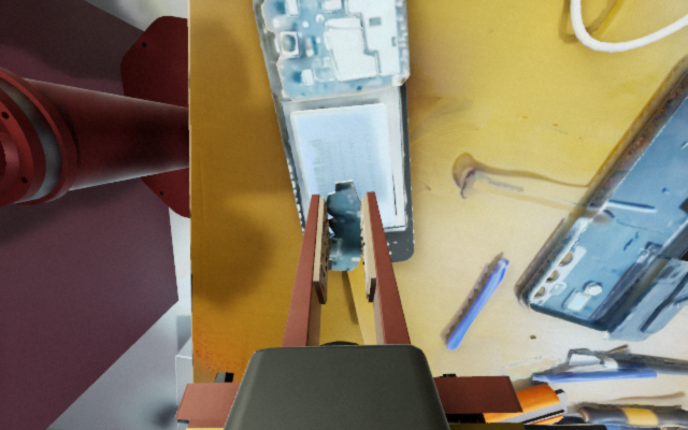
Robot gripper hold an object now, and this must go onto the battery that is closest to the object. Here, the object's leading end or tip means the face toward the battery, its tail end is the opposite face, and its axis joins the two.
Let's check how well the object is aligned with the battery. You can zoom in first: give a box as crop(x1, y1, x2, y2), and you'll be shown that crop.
crop(230, 60, 550, 380)
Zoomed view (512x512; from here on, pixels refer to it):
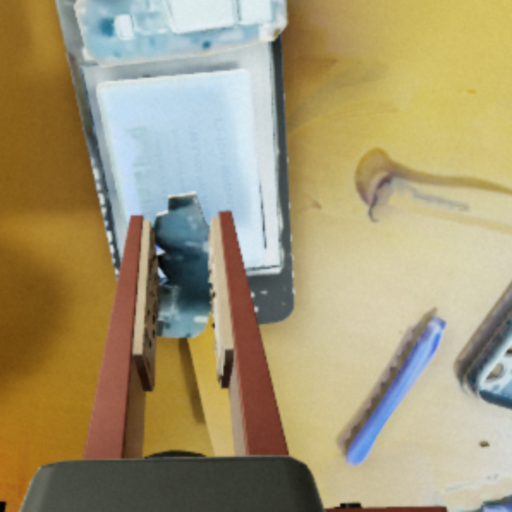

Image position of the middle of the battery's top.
[186, 182]

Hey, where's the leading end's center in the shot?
[187, 268]

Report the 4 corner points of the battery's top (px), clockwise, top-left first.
[93, 83], [250, 57], [266, 266], [135, 283]

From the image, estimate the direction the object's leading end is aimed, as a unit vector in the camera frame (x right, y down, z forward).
[0.01, -0.35, 0.94]

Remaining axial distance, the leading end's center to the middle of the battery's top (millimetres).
Unclear from nearly end-on: roughly 22 to 37 mm. A look from the side would help.

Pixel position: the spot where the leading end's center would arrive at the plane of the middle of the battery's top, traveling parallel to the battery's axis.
[187, 240]

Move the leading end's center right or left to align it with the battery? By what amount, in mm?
0 mm

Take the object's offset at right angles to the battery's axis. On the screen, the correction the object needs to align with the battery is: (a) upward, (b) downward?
(a) upward

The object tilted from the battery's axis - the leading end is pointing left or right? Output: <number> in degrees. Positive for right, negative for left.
0
